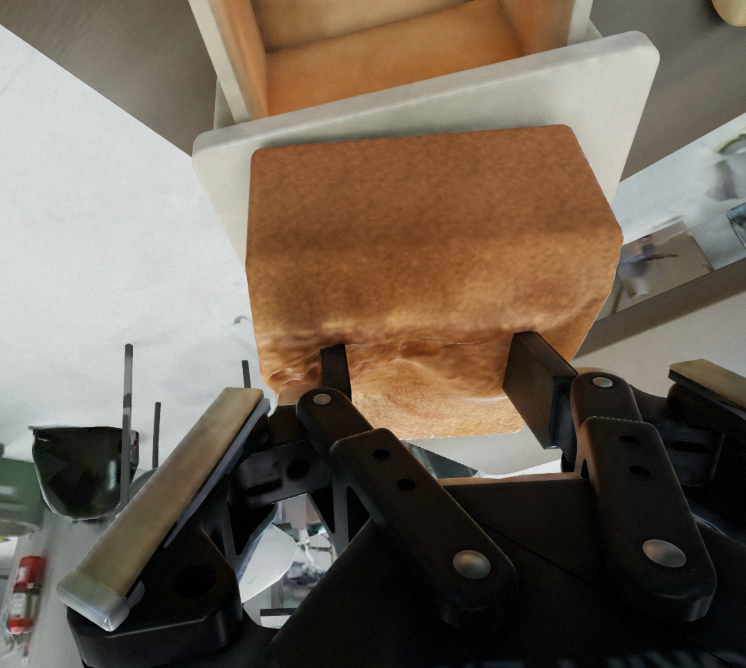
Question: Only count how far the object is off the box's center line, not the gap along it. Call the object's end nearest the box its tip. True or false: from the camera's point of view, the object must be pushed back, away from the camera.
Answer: True
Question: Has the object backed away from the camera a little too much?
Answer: No
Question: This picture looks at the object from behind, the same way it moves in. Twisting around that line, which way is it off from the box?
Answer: Clockwise.
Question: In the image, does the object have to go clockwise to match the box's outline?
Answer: No.
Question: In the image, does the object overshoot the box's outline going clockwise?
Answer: Yes.
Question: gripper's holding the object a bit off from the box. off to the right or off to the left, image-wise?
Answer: to the left
